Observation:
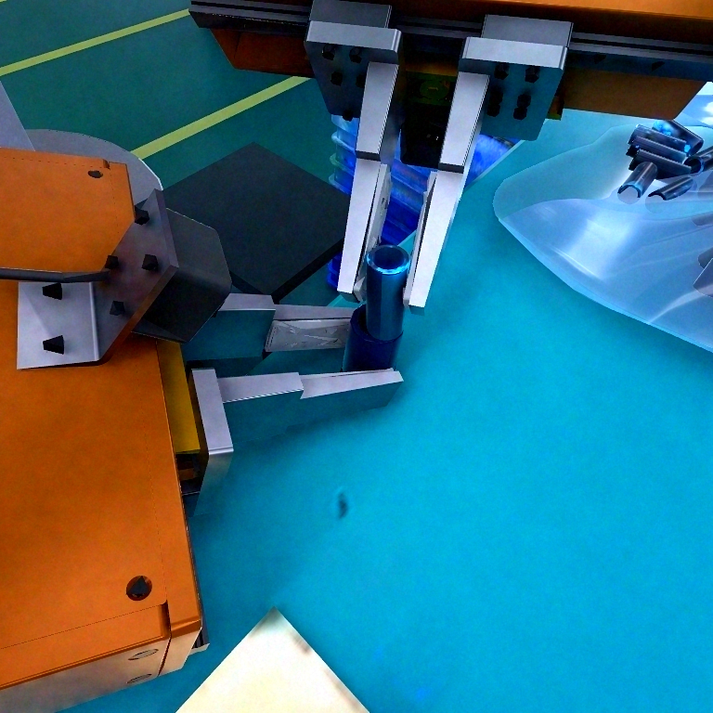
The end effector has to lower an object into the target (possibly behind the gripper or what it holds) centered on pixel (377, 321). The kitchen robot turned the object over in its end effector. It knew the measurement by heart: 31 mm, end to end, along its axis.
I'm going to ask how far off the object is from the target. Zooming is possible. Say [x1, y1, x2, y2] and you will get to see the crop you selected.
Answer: [290, 250, 460, 420]
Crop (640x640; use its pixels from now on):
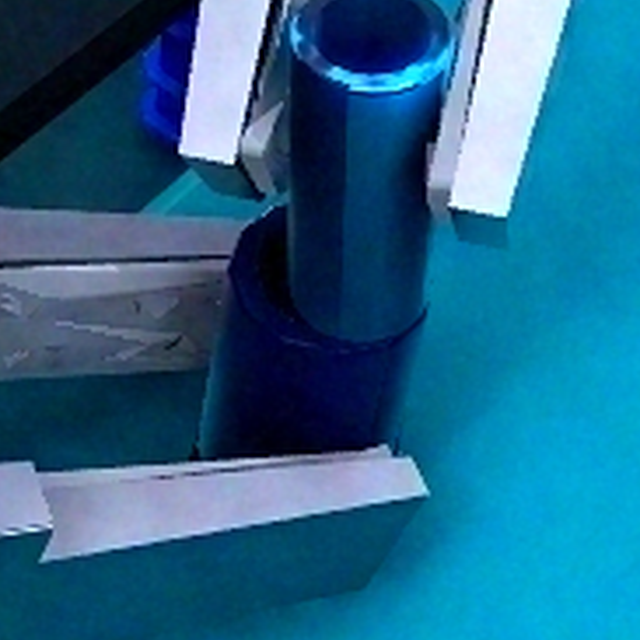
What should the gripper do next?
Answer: Swing the object's top 6.3° to the right and 2.1° away from the viewer, pivoting on its leading end. Shift the object 2.8 mm to the left and 3.4 mm away from the viewer. Then push it straight in.
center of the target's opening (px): [332, 270]
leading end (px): [359, 289]
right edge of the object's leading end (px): [429, 299]
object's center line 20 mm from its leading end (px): [367, 133]
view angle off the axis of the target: 41.0°
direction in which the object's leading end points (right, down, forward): [0.02, 0.58, 0.81]
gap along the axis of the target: 2.2 mm
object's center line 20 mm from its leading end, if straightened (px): [395, 131]
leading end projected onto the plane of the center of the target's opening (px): [356, 304]
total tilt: 6.6°
